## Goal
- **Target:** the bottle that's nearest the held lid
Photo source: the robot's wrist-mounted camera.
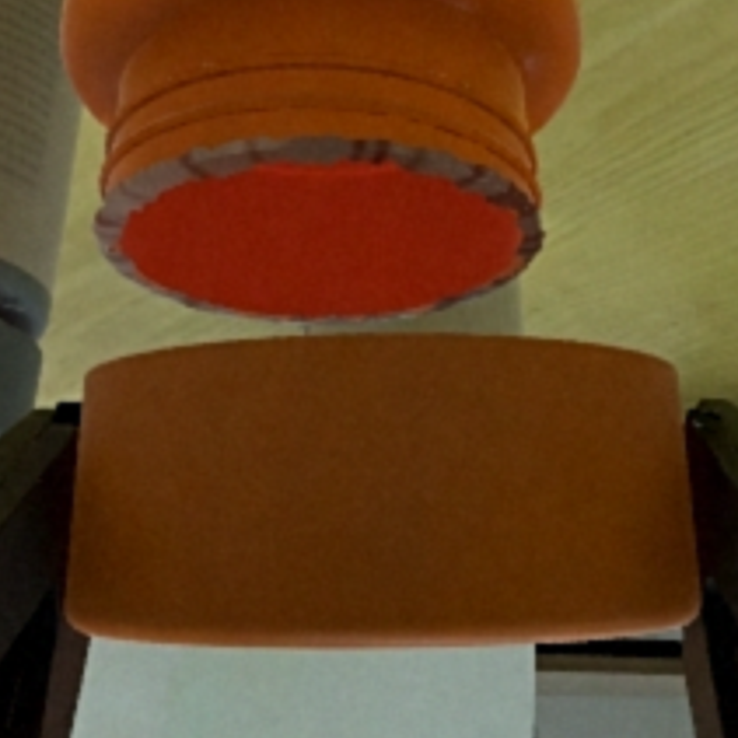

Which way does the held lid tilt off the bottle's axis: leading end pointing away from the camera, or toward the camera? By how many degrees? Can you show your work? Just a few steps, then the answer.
Leading end at (381, 379)
10 mm back along its center line: (382, 504)
If it were straight, that would be at (383, 502)
The difference has a component of 4.2 px away from the camera
At about 2.51 px/mm, that's 4.2 / 2.51 = 1.7 mm
Its tail end leans asin(1.7 / 10) = 10° that way, so its leading end points toward the camera
So: Toward, 10 degrees

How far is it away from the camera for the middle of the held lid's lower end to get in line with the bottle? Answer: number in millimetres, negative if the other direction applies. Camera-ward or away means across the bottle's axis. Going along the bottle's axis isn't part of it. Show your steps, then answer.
Leading end at (381, 379), bottle at (321, 251)
Gap along the axis ≈ 10.7 mm
Pushed straight on, it lands at (379, 263)
Its miss has a component of 11.9 px away from the camera
Scale that way ≈ 4.27 px/mm
Offset = 11.9 / 4.27 = 2.8 mm
So: -2.8

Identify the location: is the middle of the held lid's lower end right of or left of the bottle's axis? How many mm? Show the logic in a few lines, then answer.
Leading end at (381, 379), bottle at (321, 251)
Gap along the axis ≈ 10.7 mm
Pushed straight on, it lands at (379, 263)
Its miss has a component of 57.8 px right
Scale that way ≈ 10.93 px/mm
Offset = 57.8 / 10.93 = 5.3 mm
So: Right, 5.3 mm
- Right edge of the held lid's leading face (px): (666, 377)
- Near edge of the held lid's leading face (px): (390, 331)
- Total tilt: 10 degrees
